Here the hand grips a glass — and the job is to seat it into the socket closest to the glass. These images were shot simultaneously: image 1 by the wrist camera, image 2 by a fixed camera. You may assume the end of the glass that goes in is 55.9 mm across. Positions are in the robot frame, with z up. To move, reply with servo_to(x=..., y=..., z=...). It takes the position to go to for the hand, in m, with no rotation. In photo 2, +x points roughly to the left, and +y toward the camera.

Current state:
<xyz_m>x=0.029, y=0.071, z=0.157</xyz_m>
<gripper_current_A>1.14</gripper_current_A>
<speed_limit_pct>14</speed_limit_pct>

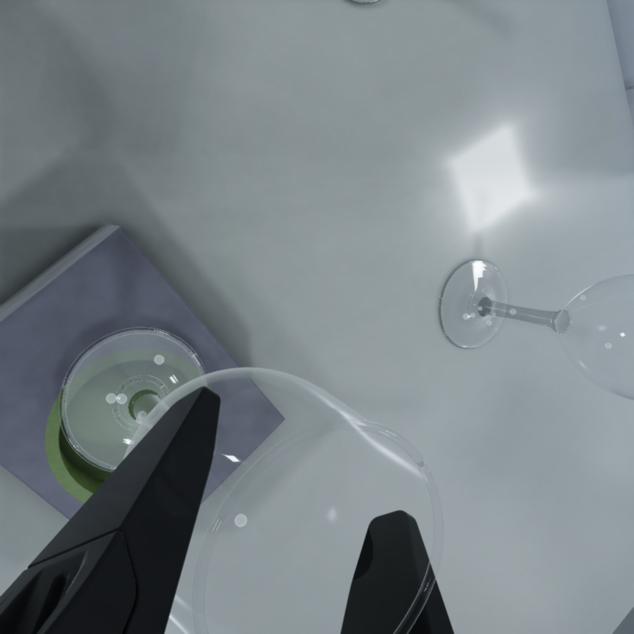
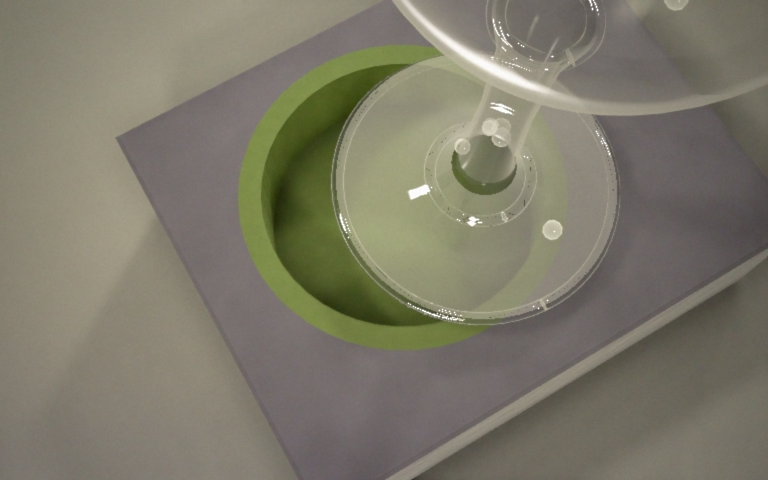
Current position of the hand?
x=0.029, y=0.071, z=0.157
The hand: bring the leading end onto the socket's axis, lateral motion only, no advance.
servo_to(x=0.043, y=0.069, z=0.157)
